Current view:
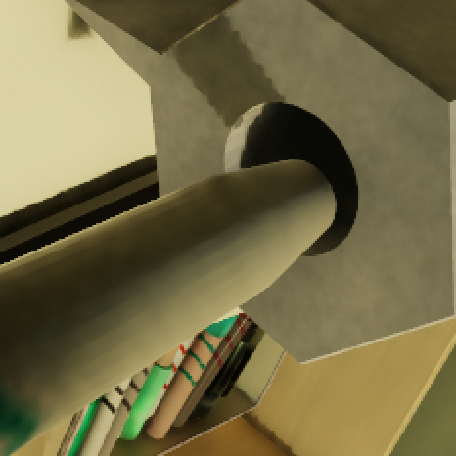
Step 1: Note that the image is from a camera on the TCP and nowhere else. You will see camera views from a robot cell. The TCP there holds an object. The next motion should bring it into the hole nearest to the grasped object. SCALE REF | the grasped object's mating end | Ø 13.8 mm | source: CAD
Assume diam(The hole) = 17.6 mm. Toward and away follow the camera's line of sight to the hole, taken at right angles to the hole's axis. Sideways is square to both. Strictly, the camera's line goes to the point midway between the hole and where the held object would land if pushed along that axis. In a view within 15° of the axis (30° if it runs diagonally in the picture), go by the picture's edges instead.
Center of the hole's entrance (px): (288, 179)
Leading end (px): (303, 196)
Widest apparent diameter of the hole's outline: 163 px
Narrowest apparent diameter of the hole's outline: 123 px
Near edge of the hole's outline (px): (345, 148)
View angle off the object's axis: 41.4 degrees
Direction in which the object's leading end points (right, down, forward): [0.70, -0.26, 0.66]
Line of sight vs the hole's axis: 40.8 degrees
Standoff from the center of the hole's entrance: 2 mm
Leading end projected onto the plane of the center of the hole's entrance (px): (313, 191)
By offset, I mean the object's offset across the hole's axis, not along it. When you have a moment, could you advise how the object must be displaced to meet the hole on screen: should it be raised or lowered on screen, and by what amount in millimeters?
Raised, 2 mm
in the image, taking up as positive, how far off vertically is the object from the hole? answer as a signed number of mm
-2 mm
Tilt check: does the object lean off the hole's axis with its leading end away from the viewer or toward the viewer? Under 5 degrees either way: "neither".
neither
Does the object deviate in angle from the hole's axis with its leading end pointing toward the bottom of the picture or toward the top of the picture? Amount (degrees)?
Down, 0.5 degrees
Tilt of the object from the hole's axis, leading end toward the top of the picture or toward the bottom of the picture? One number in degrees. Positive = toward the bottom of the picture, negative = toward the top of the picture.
0.5
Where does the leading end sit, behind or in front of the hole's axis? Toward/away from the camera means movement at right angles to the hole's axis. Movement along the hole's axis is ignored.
In front
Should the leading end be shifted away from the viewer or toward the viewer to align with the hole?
Away
